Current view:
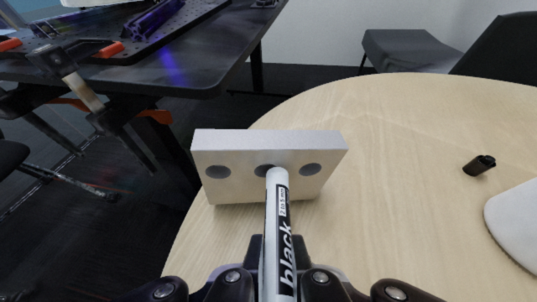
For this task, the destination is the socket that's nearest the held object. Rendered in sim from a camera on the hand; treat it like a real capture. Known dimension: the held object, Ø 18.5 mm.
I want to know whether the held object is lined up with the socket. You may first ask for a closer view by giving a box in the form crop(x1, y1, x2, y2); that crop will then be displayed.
crop(210, 120, 350, 260)
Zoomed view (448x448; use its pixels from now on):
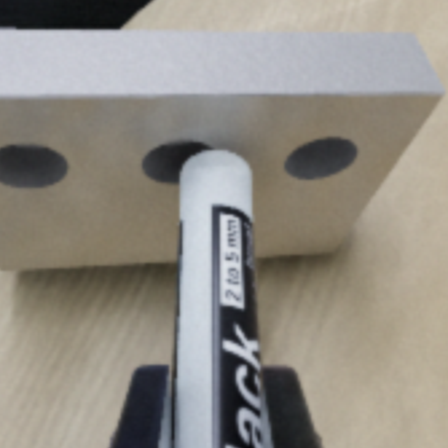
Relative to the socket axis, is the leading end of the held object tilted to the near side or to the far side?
far side
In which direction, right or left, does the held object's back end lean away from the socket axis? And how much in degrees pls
left, 7 deg
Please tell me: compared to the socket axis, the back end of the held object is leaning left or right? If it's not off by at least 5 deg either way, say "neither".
left
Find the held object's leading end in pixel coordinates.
[215, 174]
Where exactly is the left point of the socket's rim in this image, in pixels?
[142, 168]
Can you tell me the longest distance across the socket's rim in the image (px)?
77 px
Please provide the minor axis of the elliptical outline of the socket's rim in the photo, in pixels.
42 px
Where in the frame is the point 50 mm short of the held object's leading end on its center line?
[216, 362]
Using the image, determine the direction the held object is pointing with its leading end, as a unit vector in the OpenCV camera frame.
[0.04, -0.63, 0.78]
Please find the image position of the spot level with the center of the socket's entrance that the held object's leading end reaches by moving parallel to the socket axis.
[213, 159]
